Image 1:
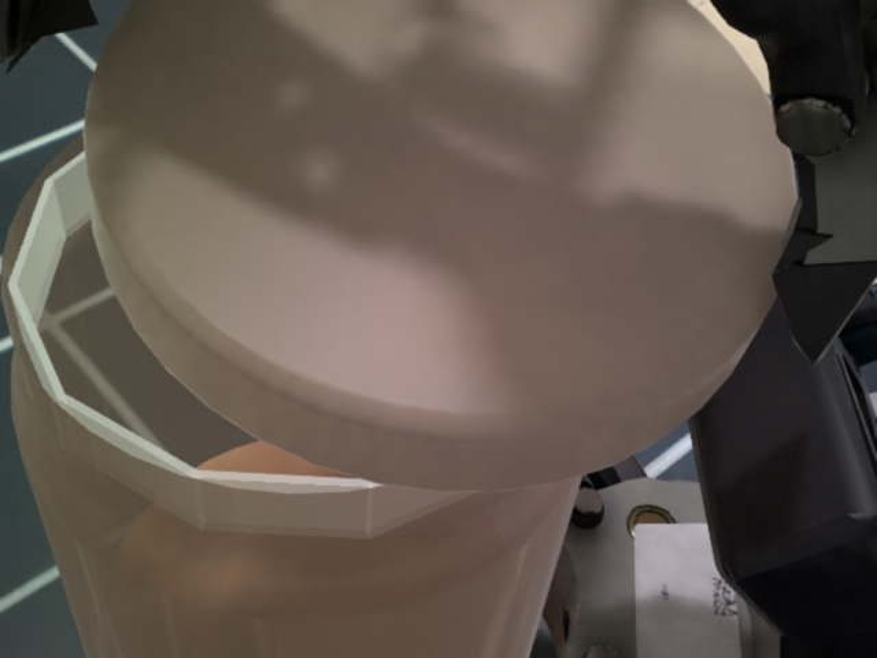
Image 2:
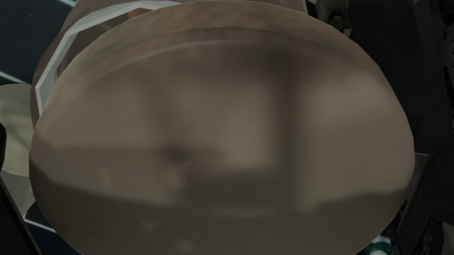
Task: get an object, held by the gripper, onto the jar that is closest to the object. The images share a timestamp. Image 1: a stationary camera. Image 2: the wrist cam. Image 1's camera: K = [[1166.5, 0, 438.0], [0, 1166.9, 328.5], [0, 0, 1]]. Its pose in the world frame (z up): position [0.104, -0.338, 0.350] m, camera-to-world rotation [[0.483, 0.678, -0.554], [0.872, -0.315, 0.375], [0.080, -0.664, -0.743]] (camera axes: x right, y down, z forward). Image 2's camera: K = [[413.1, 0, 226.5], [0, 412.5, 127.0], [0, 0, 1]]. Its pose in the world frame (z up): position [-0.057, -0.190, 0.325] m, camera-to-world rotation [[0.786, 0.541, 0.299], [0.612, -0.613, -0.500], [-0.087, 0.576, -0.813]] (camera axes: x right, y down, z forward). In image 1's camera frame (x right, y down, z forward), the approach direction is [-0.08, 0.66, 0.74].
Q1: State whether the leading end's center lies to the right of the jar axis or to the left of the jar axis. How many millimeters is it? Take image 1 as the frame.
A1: Right, 20 mm
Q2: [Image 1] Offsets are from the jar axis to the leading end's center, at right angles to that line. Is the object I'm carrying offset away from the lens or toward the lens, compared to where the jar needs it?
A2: It's offset toward the lens.
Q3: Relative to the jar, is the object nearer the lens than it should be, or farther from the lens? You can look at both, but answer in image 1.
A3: Nearer
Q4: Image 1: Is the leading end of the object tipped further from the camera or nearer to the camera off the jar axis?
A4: Further
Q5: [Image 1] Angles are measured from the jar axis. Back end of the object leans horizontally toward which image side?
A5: Right
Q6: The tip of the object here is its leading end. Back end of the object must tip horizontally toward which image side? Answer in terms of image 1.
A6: Left
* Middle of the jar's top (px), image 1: [314, 249]
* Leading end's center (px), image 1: [437, 195]
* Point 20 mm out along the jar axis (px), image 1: [315, 159]
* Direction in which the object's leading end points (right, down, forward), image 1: [-0.15, 0.55, 0.82]
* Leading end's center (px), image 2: [222, 158]
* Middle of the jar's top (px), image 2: [174, 140]
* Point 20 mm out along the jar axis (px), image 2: [162, 177]
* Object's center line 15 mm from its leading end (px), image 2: [224, 195]
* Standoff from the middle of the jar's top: 16 mm
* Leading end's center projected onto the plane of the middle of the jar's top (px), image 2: [227, 129]
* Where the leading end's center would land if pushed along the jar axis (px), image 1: [430, 265]
